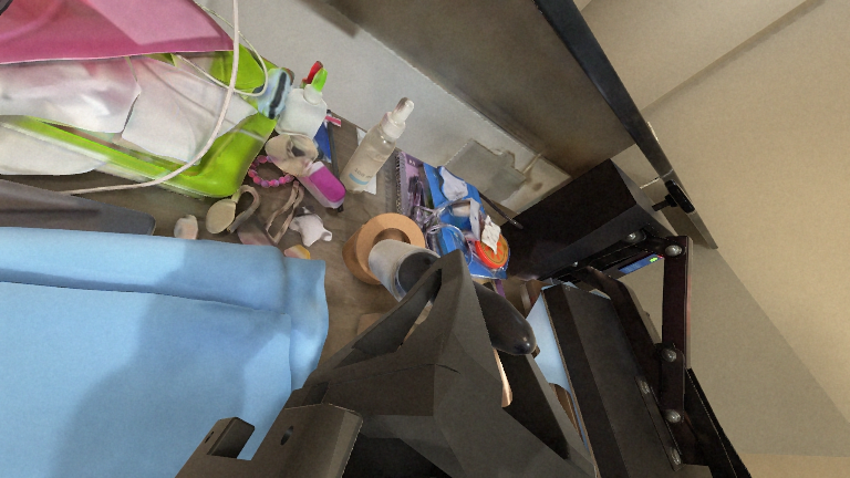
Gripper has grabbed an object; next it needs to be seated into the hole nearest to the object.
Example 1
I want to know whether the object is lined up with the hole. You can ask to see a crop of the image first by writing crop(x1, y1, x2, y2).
crop(330, 200, 450, 320)
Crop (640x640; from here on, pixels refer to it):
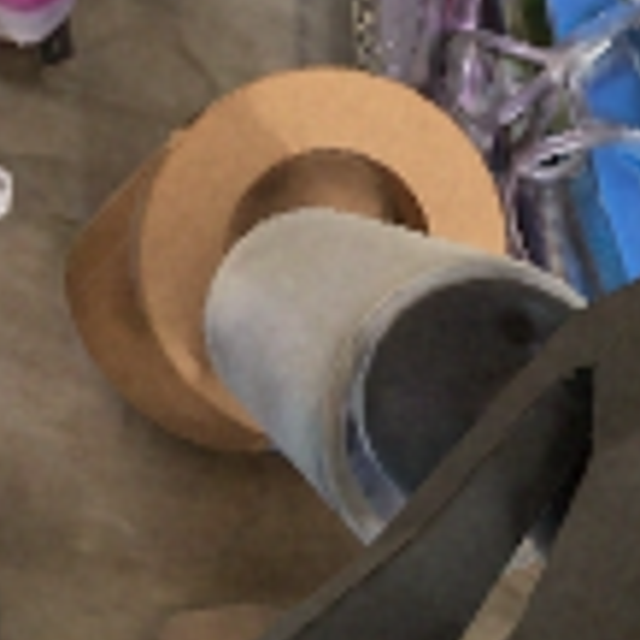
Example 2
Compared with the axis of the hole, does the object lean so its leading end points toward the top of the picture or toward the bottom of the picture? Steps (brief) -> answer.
Leading end at (312, 316)
50 mm back along its center line: (385, 368)
If it were straight, that would be at (366, 347)
The difference has a component of 22.0 px toward the bottom of the picture
At about 6.44 px/mm, that's 22.0 / 6.44 = 3.4 mm
Its tail end leans asin(3.4 / 50) = 4° that way, so its leading end points toward the top of the picture
Answer: Up
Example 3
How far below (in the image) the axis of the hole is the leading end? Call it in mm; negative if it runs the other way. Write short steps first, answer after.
Leading end at (312, 316), hole at (330, 255)
Gap along the axis ≈ 11.9 mm
Pushed straight in, it lands at (302, 310)
Its miss has a component of 54.7 px toward the bottom of the picture
Scale that way ≈ 5.09 px/mm
Offset = 54.7 / 5.09 = 10.7 mm
Answer: 10.7
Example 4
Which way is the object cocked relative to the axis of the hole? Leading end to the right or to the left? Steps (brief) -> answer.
Leading end at (312, 316)
50 mm back along its center line: (385, 368)
If it were straight, that would be at (366, 347)
The difference has a component of 18.3 px to the right
At about 6.29 px/mm, that's 18.3 / 6.29 = 2.9 mm
Its tail end leans asin(2.9 / 50) = 3° that way, so its leading end points to the left
Answer: Left
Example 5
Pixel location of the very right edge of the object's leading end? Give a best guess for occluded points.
(416, 312)
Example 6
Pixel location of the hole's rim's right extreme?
(433, 253)
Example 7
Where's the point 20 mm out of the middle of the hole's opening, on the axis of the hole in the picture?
(349, 261)
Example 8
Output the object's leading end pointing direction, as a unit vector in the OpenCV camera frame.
[-0.35, -0.09, 0.93]
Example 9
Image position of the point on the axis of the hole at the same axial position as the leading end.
(341, 259)
